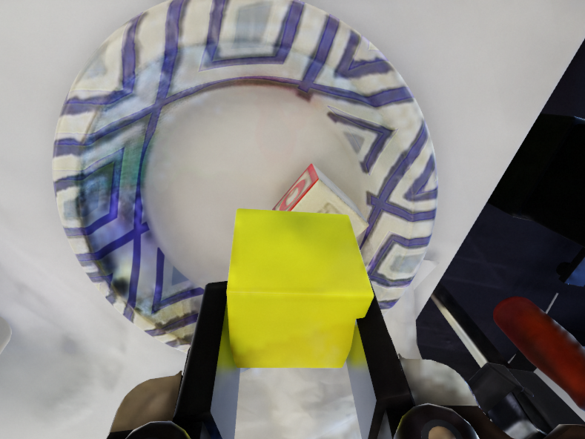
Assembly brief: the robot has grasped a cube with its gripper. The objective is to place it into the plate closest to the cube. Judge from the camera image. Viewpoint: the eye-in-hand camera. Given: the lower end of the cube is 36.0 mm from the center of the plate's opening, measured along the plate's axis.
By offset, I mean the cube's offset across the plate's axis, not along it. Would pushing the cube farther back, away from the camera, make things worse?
No
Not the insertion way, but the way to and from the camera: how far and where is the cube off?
12.5 mm too close to the camera
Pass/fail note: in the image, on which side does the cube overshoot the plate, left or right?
Right
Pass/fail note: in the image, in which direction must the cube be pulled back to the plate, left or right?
Left
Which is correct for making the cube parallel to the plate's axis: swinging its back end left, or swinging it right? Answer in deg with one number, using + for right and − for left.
-3
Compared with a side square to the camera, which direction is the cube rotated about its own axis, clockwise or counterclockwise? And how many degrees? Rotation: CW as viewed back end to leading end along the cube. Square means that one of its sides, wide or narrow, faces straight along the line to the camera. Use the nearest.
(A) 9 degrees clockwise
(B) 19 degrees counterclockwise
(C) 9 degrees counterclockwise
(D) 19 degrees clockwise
A
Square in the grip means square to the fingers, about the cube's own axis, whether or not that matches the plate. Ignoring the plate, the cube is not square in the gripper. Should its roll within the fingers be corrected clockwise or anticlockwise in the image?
Anticlockwise
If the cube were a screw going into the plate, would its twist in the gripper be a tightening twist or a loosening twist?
It would be a tightening twist of 8 degrees.
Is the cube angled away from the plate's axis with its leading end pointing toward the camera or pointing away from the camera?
Toward
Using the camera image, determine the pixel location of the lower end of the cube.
[288, 253]
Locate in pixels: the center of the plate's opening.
[253, 238]
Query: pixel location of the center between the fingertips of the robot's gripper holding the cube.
[289, 301]
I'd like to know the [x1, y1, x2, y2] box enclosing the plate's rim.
[86, 43, 407, 351]
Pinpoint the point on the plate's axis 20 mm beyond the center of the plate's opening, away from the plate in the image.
[249, 261]
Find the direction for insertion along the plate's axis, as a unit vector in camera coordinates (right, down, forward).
[-0.03, -0.54, 0.84]
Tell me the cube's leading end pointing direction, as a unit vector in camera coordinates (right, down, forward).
[-0.06, -0.72, 0.69]
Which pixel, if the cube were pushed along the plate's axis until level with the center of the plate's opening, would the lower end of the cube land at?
[286, 211]
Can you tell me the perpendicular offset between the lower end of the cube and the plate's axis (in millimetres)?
17.6
